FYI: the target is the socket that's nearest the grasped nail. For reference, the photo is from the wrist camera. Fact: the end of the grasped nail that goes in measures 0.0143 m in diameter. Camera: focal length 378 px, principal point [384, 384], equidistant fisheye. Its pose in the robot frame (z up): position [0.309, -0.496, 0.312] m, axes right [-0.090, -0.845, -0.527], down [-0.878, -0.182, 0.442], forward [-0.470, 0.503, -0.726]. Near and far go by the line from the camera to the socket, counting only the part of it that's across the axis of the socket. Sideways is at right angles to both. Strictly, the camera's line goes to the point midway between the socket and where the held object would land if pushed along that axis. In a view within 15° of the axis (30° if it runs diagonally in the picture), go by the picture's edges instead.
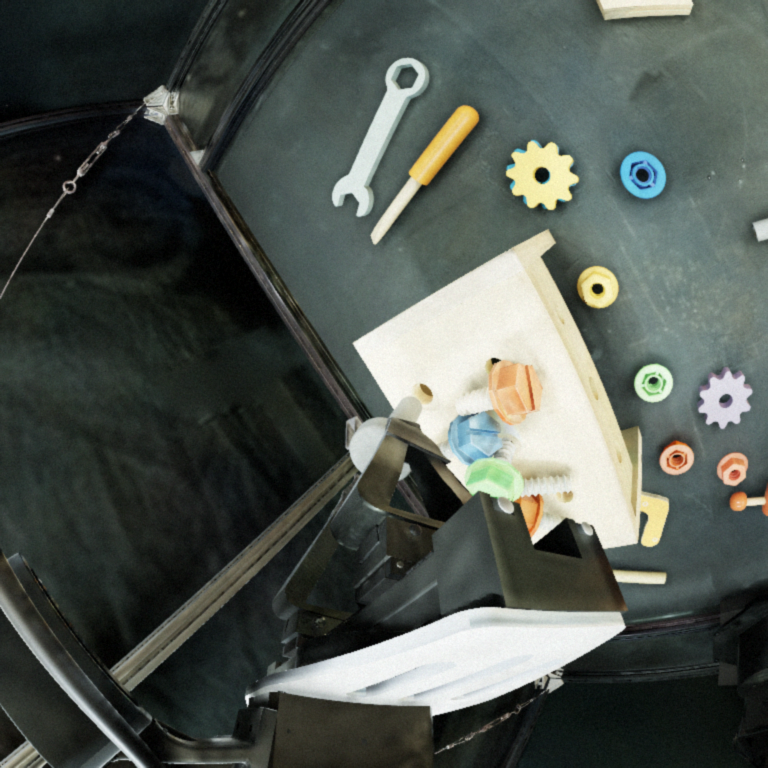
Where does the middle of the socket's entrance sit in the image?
[422, 394]

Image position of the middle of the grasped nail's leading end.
[411, 406]

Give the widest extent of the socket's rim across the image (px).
24 px

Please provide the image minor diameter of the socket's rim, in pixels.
18 px

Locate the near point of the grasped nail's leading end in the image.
[418, 399]

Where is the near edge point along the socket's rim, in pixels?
[428, 387]

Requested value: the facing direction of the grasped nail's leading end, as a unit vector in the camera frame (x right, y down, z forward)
[0.33, -0.38, 0.86]

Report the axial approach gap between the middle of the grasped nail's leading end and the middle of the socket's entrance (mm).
20.2 mm

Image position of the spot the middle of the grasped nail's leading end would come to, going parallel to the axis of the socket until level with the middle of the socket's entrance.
[426, 391]

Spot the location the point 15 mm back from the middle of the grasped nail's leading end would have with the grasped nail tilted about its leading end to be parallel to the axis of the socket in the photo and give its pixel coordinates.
[398, 419]

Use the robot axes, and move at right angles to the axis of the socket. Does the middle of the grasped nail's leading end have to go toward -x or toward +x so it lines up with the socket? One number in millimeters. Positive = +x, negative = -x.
-2.9

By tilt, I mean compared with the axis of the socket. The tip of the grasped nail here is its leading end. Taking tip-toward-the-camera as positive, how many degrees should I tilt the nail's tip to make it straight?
13 degrees

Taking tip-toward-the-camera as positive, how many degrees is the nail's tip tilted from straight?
-13 degrees

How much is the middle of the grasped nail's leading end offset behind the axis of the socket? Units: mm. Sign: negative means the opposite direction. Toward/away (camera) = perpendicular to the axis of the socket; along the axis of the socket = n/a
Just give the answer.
-4.1

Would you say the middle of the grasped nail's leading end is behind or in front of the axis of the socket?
in front

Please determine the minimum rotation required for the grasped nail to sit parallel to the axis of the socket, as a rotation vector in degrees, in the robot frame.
[-13, -6, 0]

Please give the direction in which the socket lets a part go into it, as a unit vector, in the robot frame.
[0.00, 0.00, -1.00]
